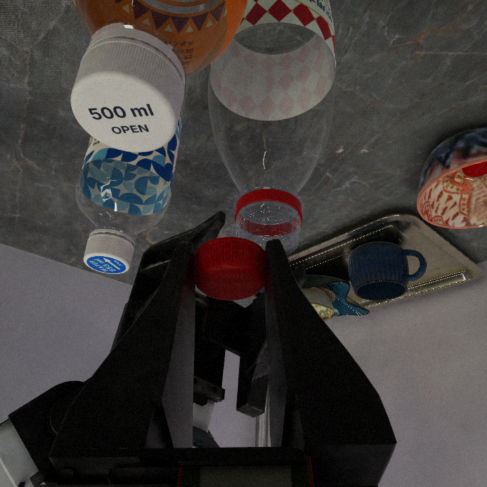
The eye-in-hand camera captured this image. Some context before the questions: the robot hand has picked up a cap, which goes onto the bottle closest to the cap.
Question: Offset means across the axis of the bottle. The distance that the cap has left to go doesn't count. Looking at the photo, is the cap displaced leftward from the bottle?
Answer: Yes
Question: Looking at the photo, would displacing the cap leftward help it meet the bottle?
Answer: No
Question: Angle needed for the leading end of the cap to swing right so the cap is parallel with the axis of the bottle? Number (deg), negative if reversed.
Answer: 3
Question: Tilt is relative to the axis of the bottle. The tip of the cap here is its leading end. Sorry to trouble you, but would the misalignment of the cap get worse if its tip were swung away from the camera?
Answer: Yes
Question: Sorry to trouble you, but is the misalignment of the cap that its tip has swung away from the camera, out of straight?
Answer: Yes
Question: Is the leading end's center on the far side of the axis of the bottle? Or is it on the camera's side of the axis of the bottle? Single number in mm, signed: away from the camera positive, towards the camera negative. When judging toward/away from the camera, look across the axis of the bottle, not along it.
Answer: 2.9
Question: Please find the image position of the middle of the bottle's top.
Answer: [267, 244]
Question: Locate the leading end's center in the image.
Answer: [230, 257]
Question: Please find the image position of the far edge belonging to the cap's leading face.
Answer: [231, 276]
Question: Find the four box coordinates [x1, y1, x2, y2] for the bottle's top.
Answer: [238, 228, 297, 257]
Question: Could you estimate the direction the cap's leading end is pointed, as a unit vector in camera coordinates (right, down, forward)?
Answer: [-0.01, -0.81, 0.58]
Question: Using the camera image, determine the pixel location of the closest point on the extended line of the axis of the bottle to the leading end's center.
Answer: [267, 256]
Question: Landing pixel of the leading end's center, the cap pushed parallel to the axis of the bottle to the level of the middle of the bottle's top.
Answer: [231, 245]
